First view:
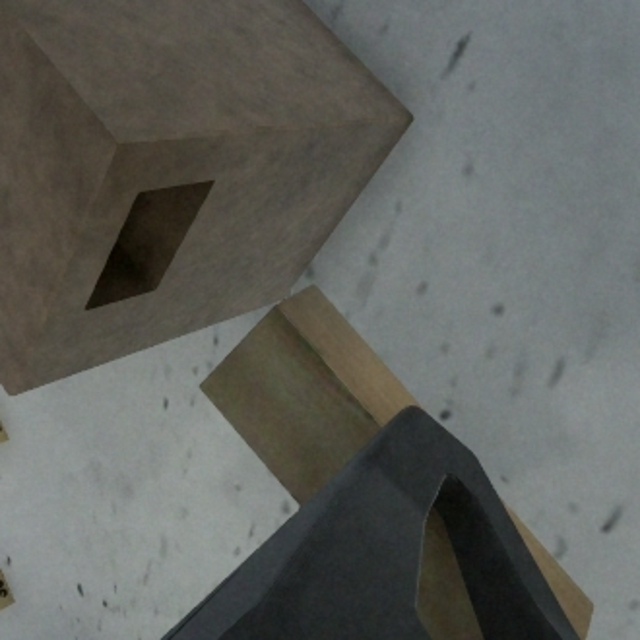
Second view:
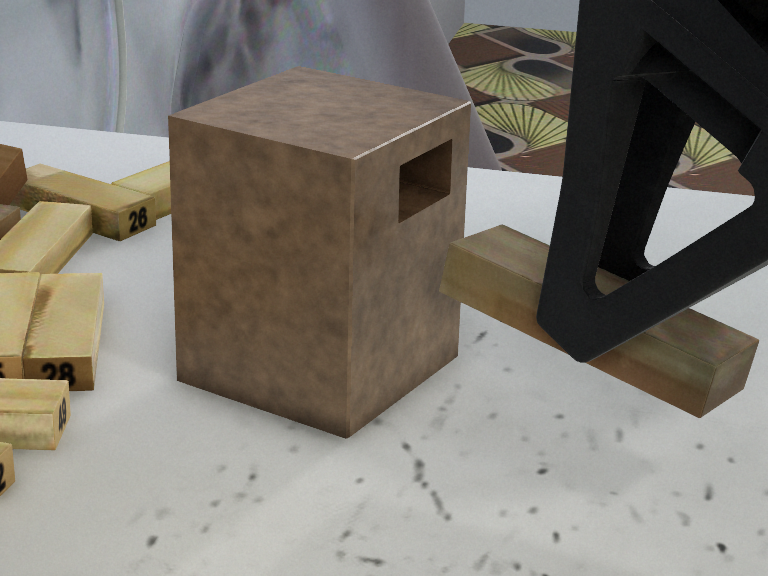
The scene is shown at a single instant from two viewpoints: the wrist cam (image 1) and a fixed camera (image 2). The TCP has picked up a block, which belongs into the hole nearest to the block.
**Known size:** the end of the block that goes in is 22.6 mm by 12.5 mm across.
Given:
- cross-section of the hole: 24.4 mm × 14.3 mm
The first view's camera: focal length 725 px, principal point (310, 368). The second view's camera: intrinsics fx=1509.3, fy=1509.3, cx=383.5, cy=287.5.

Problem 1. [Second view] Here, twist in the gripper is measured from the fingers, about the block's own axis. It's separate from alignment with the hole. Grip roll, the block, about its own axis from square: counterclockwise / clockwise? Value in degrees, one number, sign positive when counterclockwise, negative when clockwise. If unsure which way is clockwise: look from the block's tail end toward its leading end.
6

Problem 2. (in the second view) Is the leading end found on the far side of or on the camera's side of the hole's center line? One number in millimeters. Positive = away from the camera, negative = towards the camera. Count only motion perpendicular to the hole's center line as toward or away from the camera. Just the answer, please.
-0.7

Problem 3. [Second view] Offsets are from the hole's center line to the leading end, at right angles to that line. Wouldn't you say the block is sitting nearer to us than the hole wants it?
Yes

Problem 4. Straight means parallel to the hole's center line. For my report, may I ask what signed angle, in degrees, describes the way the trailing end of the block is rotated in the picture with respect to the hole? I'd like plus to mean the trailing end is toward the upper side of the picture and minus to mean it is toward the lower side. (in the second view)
-9°

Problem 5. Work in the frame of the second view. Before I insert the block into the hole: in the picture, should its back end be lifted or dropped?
Lifted

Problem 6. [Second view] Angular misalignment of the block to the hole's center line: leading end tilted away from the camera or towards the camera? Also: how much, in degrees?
away, 2°

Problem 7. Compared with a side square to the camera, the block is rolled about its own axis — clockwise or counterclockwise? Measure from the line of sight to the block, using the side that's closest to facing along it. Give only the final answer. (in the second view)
counterclockwise

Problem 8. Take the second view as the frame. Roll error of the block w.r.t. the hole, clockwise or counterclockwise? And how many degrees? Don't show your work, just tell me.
clockwise, 5°

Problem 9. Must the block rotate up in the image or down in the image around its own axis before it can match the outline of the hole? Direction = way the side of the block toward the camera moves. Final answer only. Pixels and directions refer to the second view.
down
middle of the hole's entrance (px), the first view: (148, 247)
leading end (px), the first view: (255, 335)
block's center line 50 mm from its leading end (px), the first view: (459, 573)
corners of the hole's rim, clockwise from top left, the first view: (138, 191), (216, 179), (155, 290), (83, 311)
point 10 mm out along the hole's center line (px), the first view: (188, 296)
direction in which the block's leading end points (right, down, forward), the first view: [-0.65, -0.76, 0.05]
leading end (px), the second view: (470, 256)
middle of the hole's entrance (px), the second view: (425, 180)
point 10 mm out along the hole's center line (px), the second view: (462, 189)
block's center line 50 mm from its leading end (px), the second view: (660, 344)
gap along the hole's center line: 16.5 mm
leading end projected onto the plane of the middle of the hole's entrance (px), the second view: (409, 240)
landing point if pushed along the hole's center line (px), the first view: (194, 261)

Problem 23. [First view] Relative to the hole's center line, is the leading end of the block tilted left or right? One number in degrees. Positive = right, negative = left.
-1
